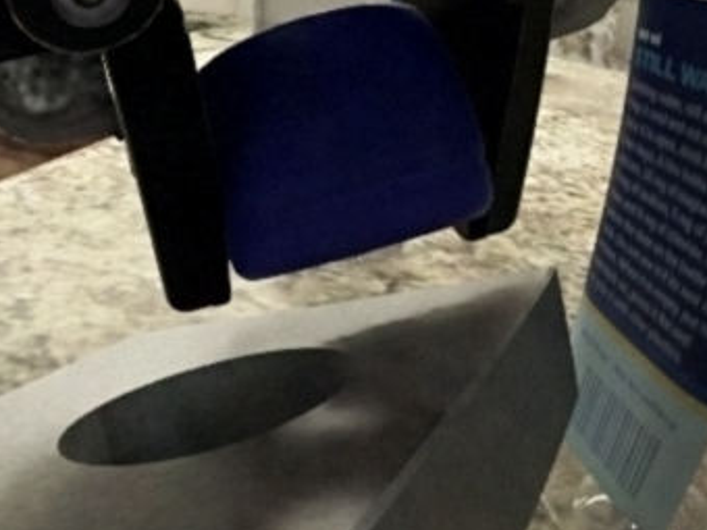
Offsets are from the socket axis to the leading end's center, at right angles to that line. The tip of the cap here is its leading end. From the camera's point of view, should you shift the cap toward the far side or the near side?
The near side
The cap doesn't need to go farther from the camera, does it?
No, it doesn't.
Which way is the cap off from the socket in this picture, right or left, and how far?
Right, 21 mm
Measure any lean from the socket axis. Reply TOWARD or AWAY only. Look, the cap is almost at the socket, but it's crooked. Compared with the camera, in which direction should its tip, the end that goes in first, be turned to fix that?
AWAY
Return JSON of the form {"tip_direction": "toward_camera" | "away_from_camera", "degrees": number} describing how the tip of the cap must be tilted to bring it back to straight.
{"tip_direction": "away_from_camera", "degrees": 5}
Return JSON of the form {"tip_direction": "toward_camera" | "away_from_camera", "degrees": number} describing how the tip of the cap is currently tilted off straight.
{"tip_direction": "toward_camera", "degrees": 5}
